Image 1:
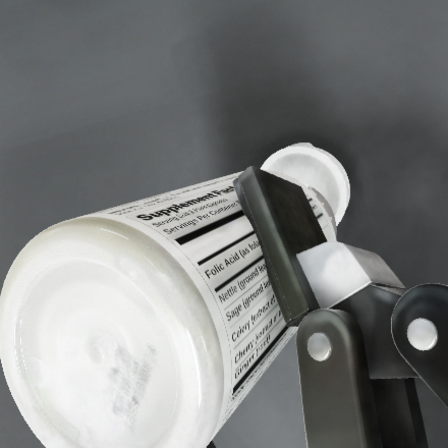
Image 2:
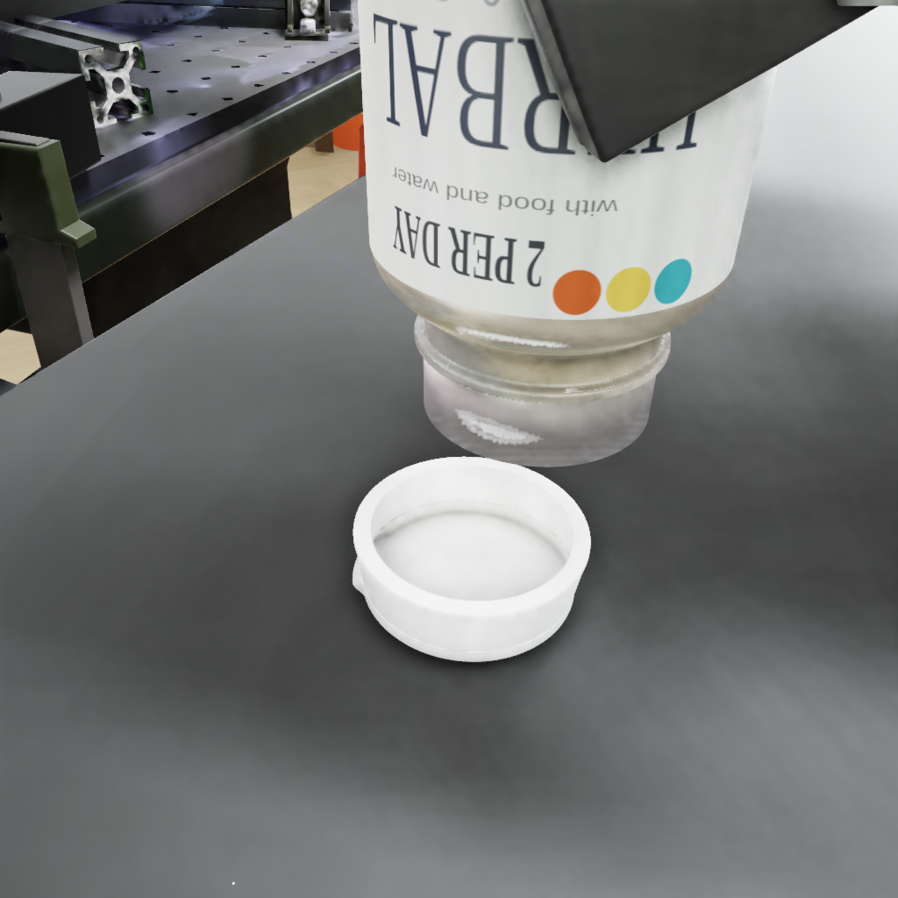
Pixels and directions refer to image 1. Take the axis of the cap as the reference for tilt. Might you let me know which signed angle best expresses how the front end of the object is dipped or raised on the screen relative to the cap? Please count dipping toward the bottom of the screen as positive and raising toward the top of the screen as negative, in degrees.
+1.6°
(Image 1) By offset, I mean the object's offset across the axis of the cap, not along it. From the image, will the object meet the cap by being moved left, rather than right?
Yes
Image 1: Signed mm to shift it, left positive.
5.2 mm
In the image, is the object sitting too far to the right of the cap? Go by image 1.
Yes
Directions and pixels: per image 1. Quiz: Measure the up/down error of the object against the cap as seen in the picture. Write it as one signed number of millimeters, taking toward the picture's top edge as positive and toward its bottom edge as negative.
-6.9 mm
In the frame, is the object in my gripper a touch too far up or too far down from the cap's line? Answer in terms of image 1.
down
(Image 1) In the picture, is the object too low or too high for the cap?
It's too low in the picture.
